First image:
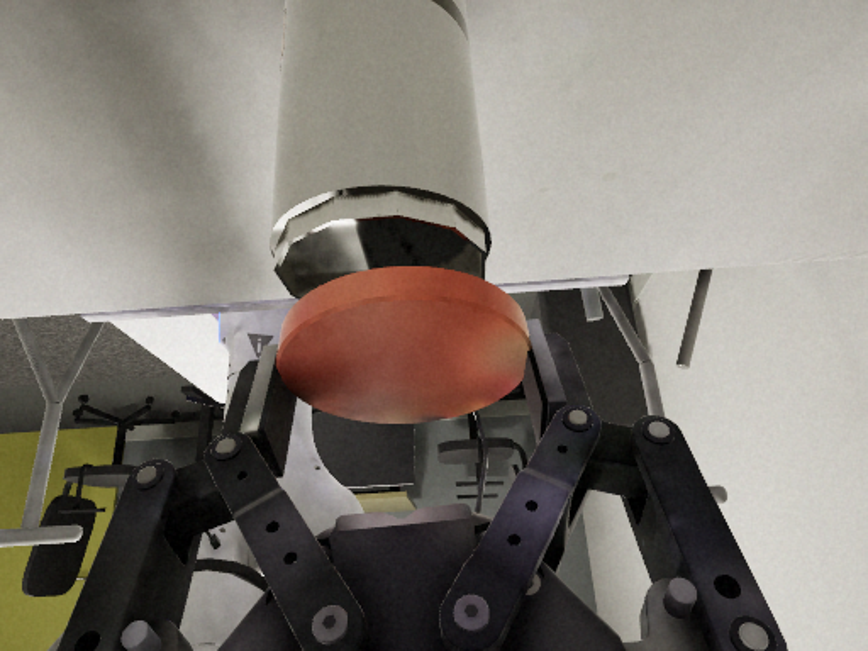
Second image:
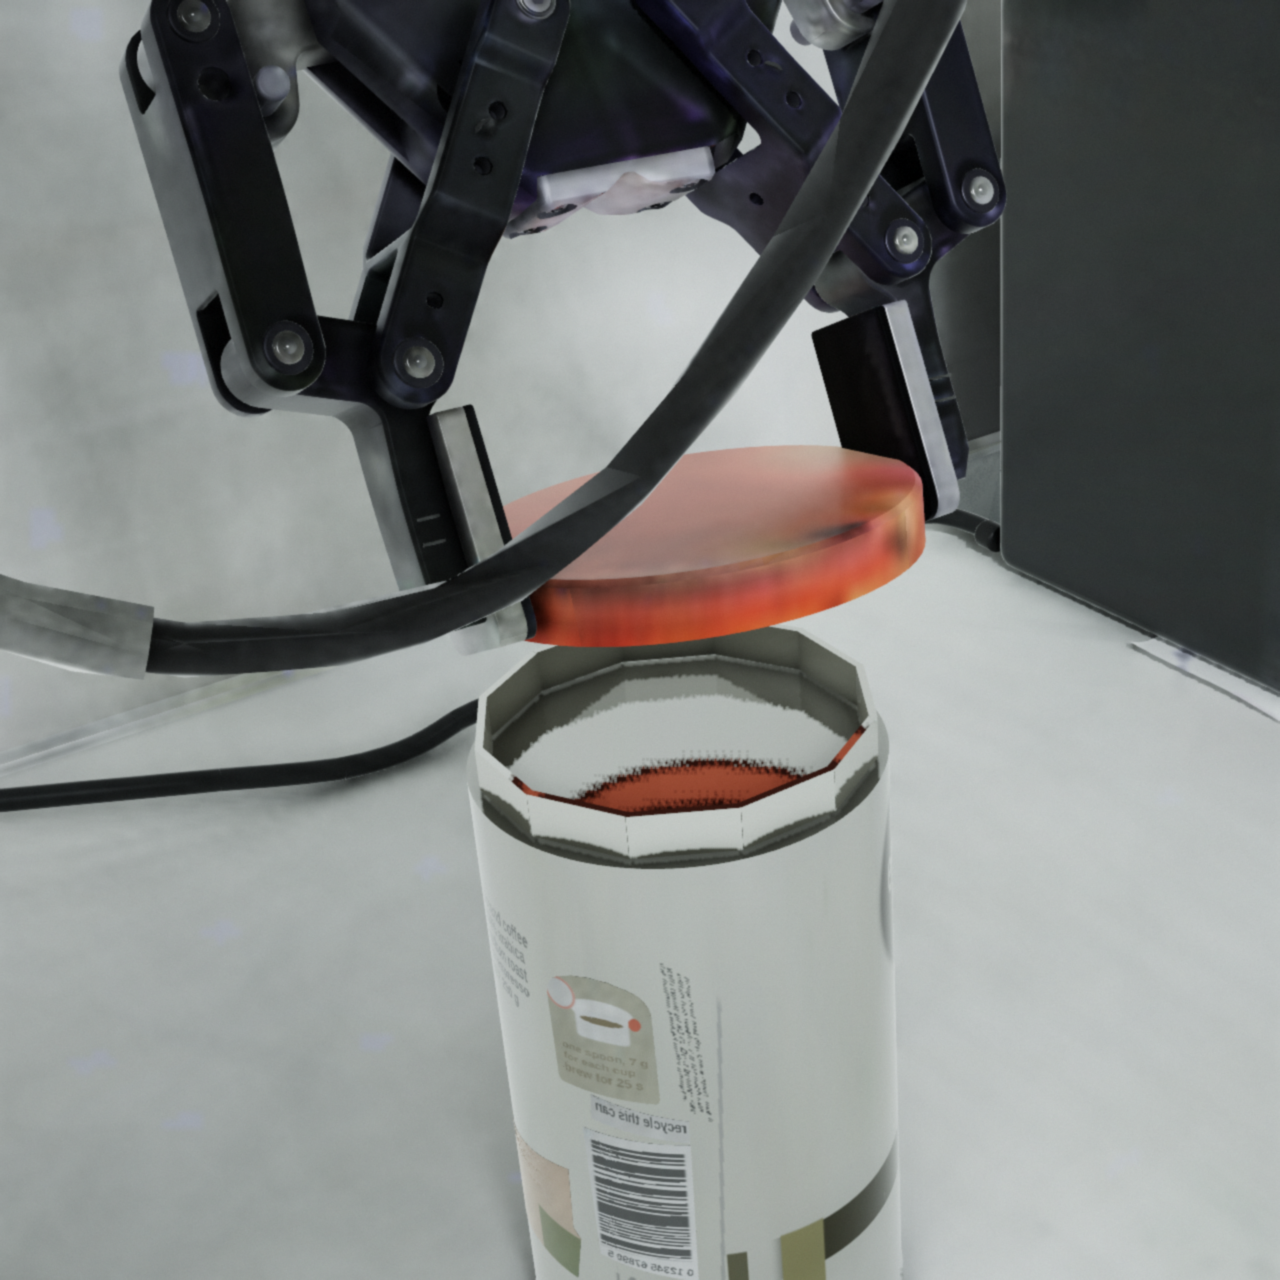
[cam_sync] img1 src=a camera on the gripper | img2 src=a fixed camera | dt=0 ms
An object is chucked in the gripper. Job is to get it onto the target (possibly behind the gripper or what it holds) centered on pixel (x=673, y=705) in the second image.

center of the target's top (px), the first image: [383, 275]
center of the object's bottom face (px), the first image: [405, 343]
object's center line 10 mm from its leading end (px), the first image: [406, 371]
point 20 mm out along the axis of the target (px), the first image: [384, 331]
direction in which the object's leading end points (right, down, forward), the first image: [-0.06, -0.83, 0.55]
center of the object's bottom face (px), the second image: [696, 567]
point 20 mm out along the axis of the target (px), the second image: [664, 600]
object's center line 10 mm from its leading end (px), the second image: [687, 509]
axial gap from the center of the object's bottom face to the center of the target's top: 24 mm
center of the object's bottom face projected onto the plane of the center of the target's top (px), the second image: [705, 695]
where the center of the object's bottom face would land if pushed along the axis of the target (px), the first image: [402, 274]

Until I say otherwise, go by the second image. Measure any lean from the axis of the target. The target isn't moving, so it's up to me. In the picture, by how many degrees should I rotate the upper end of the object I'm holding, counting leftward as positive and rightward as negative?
-4°

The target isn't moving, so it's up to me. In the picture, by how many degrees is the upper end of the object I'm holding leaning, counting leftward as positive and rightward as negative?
4°

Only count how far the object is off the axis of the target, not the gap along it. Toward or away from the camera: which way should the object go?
Toward the camera

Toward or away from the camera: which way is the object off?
Away from the camera

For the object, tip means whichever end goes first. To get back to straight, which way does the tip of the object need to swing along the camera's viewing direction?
Away from the camera

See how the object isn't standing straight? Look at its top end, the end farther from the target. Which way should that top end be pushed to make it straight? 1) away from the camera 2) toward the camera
2

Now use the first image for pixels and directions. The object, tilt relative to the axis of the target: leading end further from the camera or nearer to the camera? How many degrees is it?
further, 10 degrees
